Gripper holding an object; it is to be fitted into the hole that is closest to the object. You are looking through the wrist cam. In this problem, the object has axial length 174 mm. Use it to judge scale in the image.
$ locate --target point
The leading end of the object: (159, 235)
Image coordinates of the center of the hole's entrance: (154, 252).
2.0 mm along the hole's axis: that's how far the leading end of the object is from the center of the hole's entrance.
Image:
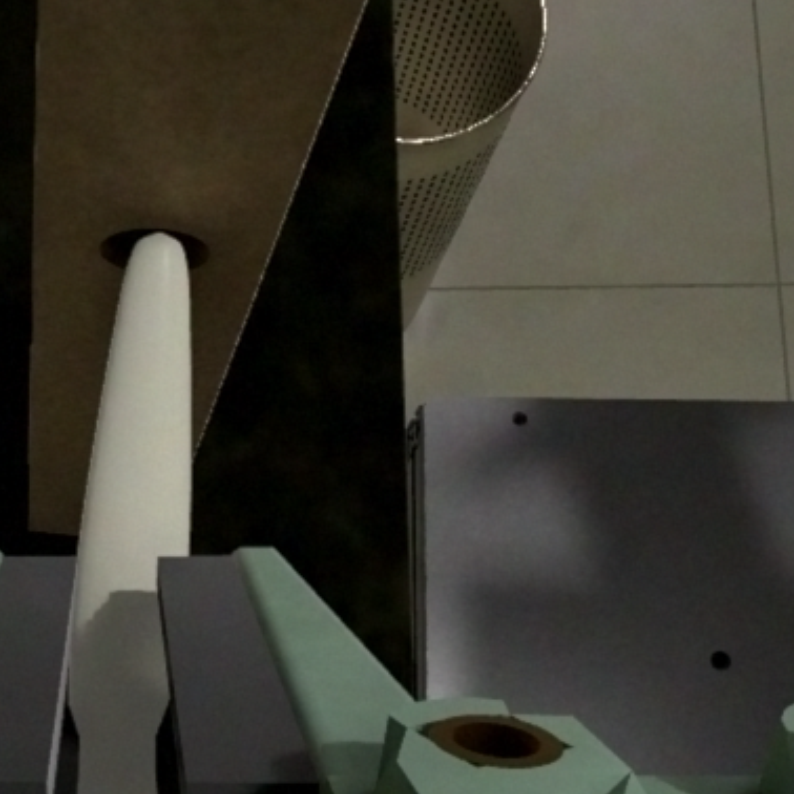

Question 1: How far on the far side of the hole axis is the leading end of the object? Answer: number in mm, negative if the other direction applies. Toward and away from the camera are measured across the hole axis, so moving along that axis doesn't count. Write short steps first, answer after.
Leading end at (159, 235), hole at (154, 252)
Gap along the axis ≈ 2.0 mm
Pushed straight in, it lands at (161, 221)
Its miss has a component of 31.4 px closer to the camera
Scale that way ≈ 5.54 px/mm
Offset = 31.4 / 5.54 = 5.7 mm
Answer: -5.7
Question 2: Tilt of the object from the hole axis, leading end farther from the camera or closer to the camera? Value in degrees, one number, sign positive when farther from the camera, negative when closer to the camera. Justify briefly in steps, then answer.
Leading end at (159, 235)
50 mm back along its center line: (127, 625)
If it were straight, that would be at (126, 635)
The difference has a component of 9.0 px closer to the camera
At about 2.61 px/mm, that's 9.0 / 2.61 = 3.4 mm
Its rear end leans asin(3.4 / 50) = 4° that way, so its leading end points farther from the camera
Answer: 4
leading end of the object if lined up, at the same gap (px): (153, 266)
